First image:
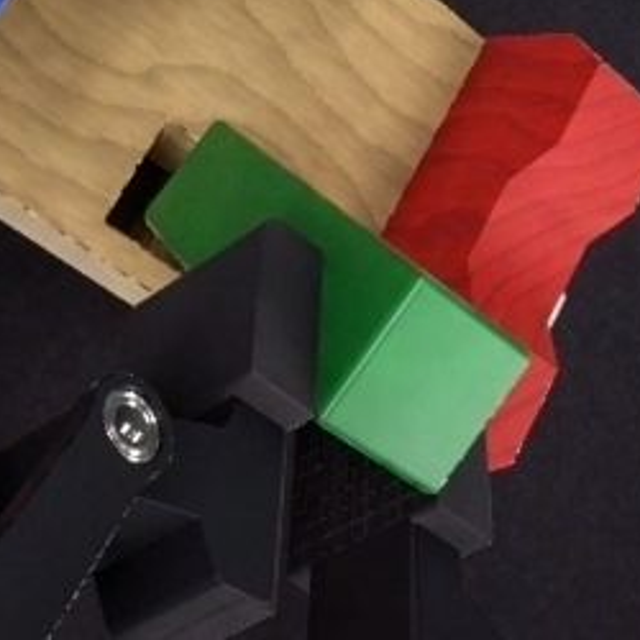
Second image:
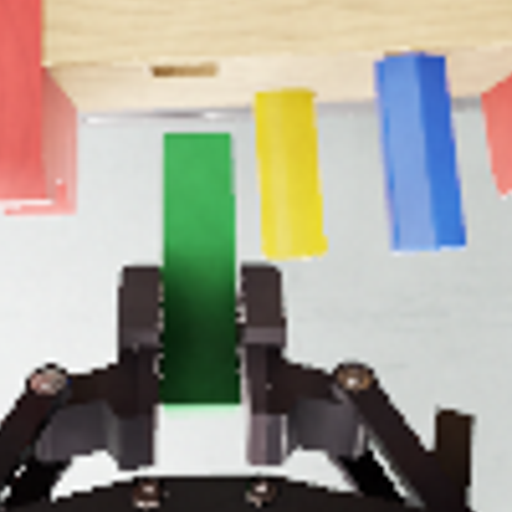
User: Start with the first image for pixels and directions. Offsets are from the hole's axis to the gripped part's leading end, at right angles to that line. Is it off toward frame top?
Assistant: Yes
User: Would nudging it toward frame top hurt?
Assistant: Yes
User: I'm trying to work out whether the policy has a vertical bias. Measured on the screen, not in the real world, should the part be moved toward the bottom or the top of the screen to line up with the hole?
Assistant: Bottom
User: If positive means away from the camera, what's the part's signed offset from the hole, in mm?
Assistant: -2 mm
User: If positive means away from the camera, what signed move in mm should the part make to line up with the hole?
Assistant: +2 mm
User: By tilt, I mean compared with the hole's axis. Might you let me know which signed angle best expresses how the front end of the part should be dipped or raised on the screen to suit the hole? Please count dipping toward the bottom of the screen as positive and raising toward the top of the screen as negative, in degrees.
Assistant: +13.8°
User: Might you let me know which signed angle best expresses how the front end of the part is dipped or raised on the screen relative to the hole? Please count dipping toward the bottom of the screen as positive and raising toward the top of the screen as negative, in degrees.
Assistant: -13.8°
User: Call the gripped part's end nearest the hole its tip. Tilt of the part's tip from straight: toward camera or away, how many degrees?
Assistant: Away, 4.3°
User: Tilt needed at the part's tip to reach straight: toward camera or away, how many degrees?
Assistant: Toward, 4.3°
